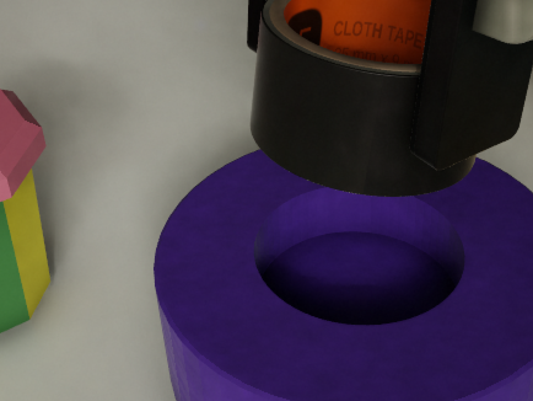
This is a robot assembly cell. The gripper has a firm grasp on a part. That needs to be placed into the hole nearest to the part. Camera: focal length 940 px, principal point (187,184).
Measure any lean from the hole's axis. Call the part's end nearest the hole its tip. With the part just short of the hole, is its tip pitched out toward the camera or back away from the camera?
Out toward the camera
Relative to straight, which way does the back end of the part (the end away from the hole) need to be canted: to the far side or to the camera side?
Camera side
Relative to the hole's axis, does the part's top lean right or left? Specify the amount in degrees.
8 degrees right
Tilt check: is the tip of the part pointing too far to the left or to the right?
left
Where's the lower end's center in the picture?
(360,136)
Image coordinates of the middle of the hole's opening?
(357,249)
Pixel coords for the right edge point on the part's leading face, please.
(475,150)
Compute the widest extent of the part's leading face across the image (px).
228
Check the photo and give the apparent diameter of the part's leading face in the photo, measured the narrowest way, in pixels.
108
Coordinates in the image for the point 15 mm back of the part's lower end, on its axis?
(372,71)
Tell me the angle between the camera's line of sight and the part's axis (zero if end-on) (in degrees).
61
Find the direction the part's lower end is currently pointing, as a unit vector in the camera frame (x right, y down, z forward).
[-0.05, 0.84, 0.54]
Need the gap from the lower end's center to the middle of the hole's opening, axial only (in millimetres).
31.6
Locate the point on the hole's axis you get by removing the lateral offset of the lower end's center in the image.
(358,135)
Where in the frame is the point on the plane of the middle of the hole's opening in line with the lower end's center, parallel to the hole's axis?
(358,249)
